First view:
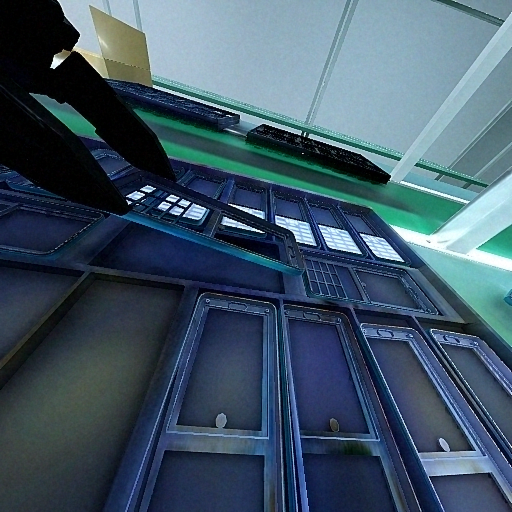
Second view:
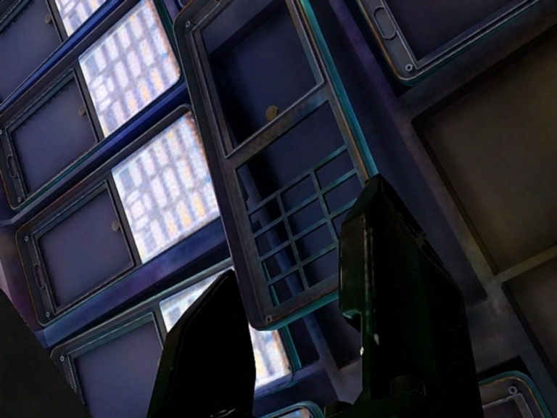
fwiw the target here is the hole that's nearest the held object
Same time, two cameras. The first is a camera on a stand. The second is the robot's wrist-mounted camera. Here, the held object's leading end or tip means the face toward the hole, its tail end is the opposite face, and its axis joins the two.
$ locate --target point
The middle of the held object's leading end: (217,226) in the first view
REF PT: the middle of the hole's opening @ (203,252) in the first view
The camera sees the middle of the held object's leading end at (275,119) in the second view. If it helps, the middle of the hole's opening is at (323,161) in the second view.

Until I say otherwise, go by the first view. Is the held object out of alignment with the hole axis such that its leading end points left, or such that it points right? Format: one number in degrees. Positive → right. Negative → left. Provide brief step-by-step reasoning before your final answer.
Leading end at (217,226)
10 mm back along its center line: (221,215)
If it were straight, that would be at (218,215)
The difference has a component of 3.0 px right
At about 1.48 px/mm, that's 3.0 / 1.48 = 2.0 mm
Its tail end leans asin(2.0 / 10) = 12° that way, so its leading end points left
=> -12

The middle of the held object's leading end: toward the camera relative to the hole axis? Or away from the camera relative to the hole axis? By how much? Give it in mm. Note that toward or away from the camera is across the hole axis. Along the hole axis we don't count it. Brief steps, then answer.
The first view: leading end at (217,226), hole at (203,252)
The second view: leading end at (275,119), hole at (323,161)
Let g be the gap along the axis, d the offset away from the first view's camera, and s the offset to the right in the first view
s ≈ 9.7 mm
In the first view it looks 18.7 mm out along the axis: 0.71 g + 0.7 d - 0.03 s = 18.7
In the second view it looks -8.9 mm across the axis (down is positive): 0.84 d - 0.55 s = -8.9
Solving: g = 30.9 mm, d = -4.2 mm
=> 4.2 mm toward

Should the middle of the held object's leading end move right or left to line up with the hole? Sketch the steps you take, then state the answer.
Leading end at (217,226), hole at (203,252)
Gap along the axis ≈ 30.9 mm
Pushed straight in, it lands at (215,256)
Its miss has a component of 11.7 px right
Scale that way ≈ 1.21 px/mm
Offset = 11.7 / 1.21 = 9.7 mm
=> Left

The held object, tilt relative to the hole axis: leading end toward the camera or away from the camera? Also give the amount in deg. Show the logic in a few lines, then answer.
Leading end at (217,226)
10 mm back along its center line: (221,215)
If it were straight, that would be at (218,215)
The difference has a component of 0.5 px away from the camera
At about 0.79 px/mm, that's 0.5 / 0.79 = 0.6 mm
Its tail end leans asin(0.6 / 10) = 3° that way, so its leading end points toward the camera
=> 3° toward

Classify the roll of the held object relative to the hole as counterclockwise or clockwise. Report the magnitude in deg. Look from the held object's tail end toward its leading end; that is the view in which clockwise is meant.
1° clockwise
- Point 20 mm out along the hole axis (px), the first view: (204,234)
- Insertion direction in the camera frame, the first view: [-0.22, 0.70, 0.68]
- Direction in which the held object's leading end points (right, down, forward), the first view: [-0.40, 0.72, 0.57]
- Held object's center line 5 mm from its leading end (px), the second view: (265,115)
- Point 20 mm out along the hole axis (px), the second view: (297,154)
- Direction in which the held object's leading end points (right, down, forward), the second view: [0.64, 0.17, 0.75]
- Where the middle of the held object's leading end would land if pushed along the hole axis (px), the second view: (316,135)
